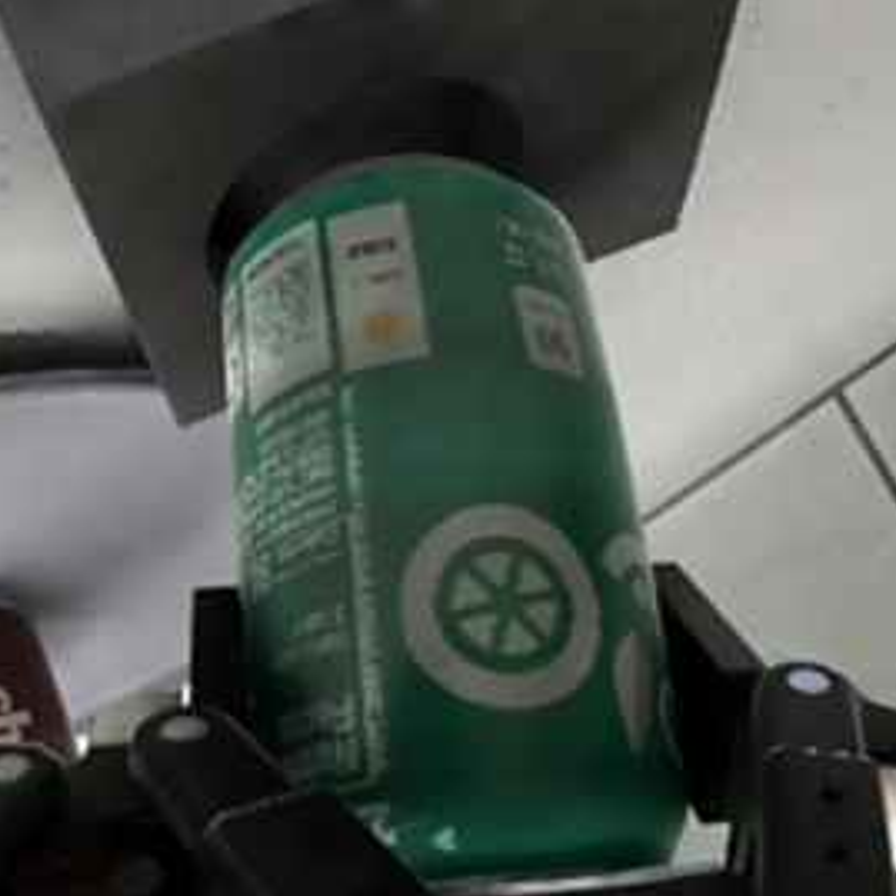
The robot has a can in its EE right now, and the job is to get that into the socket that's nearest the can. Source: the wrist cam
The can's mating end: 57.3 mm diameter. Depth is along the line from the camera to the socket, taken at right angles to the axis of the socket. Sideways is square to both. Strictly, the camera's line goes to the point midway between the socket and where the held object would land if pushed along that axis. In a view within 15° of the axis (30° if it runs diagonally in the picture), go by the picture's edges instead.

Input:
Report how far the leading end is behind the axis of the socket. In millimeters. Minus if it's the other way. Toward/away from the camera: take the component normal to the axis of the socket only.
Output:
0.0

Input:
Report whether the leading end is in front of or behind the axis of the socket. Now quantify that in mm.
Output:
0.0 mm

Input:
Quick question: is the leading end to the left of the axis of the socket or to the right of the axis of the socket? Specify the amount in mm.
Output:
0.6 mm right
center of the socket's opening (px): [369, 206]
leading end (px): [397, 247]
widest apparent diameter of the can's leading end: 289 px
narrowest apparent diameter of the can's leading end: 176 px
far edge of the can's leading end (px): [433, 321]
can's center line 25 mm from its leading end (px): [417, 378]
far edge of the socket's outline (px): [412, 280]
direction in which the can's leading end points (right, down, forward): [-0.03, -0.93, 0.37]
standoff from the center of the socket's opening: 9.5 mm
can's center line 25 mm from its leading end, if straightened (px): [467, 370]
